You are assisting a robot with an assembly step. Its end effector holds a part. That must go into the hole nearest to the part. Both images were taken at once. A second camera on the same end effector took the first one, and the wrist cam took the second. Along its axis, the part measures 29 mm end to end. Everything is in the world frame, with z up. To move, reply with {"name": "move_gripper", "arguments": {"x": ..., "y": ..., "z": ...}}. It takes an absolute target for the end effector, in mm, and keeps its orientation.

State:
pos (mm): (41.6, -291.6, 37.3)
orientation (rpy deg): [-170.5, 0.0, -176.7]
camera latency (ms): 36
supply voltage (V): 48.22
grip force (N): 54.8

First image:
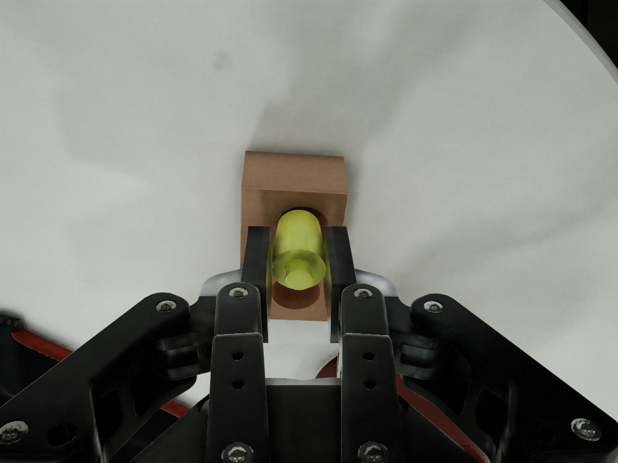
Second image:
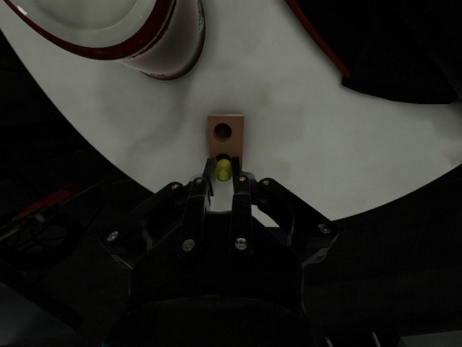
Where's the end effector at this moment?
(41.6, -291.6, 37.3)
